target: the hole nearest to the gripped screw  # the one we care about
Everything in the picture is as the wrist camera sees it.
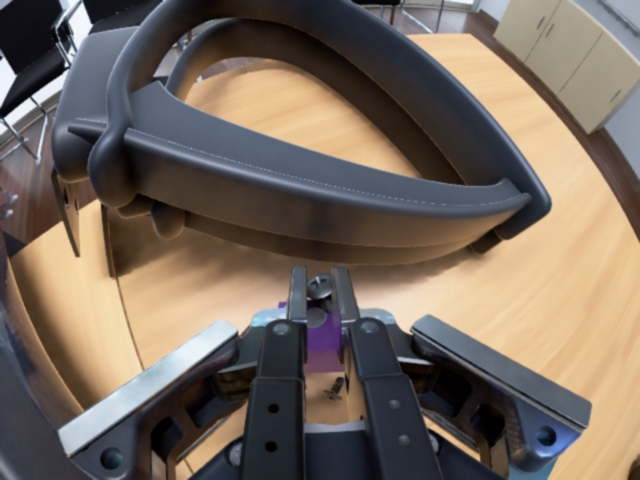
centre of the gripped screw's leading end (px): [329, 308]
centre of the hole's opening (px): [314, 317]
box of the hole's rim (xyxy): [303, 307, 325, 326]
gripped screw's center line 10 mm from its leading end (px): [323, 294]
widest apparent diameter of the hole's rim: 23 px
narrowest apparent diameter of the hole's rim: 18 px
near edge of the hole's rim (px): [318, 325]
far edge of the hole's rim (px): [311, 308]
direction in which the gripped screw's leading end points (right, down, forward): [0.28, 0.78, 0.57]
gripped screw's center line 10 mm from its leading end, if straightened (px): [324, 296]
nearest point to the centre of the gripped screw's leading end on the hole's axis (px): [313, 314]
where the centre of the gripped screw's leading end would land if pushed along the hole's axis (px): [330, 311]
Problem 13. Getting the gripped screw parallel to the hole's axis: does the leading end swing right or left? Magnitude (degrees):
1° left
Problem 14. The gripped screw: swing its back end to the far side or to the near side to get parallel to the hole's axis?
near side
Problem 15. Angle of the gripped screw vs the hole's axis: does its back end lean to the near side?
no
